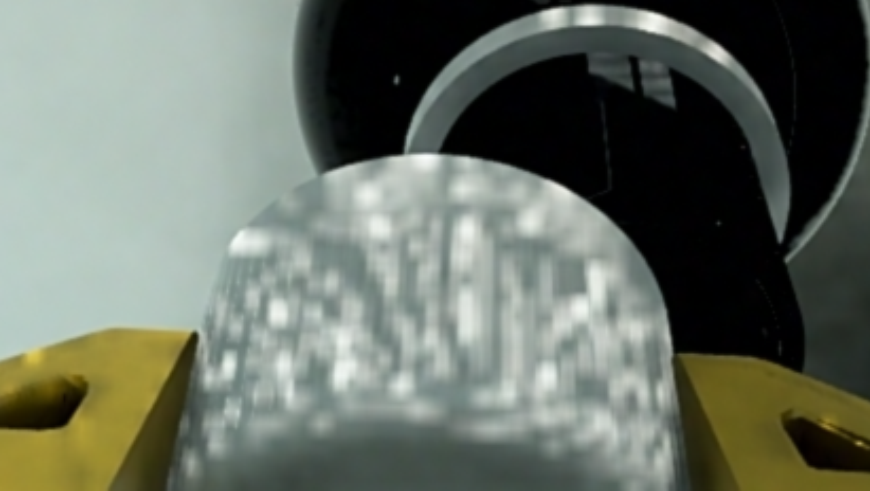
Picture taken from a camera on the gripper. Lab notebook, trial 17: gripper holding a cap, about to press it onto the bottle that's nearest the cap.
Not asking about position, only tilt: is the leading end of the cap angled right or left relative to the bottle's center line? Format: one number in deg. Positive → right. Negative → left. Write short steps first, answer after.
Leading end at (434, 342)
10 mm back along its center line: (429, 471)
If it were straight, that would be at (430, 456)
The difference has a component of 1.9 px left
At about 18.63 px/mm, that's 1.9 / 18.63 = 0.1 mm
Its rear end leans asin(0.1 / 10) = 1° that way, so its leading end points right
Answer: 1
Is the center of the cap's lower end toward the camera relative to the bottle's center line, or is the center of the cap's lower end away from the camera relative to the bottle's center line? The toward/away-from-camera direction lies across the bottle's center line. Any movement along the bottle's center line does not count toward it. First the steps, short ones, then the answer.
Leading end at (434, 342), bottle at (613, 353)
Gap along the axis ≈ 3.6 mm
Pushed straight on, it lands at (435, 306)
Its miss has a component of 51.9 px toward the camera
Scale that way ≈ 13.77 px/mm
Offset = 51.9 / 13.77 = 3.8 mm
Answer: Toward
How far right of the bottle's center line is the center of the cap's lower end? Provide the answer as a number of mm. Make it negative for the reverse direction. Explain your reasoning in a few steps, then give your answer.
Leading end at (434, 342), bottle at (613, 353)
Gap along the axis ≈ 3.6 mm
Pushed straight on, it lands at (435, 306)
Its miss has a component of 175.1 px left
Scale that way ≈ 16.37 px/mm
Offset = 175.1 / 16.37 = 10.7 mm
Answer: -10.7
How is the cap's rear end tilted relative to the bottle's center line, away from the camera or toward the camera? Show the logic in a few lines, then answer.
If it were straight, the cap would be seen about 36° from end-on
It's seen about 42° from end-on
Its rear end leans 42 - 36 = 6° away from the camera, so its leading end points toward the camera
Answer: Away
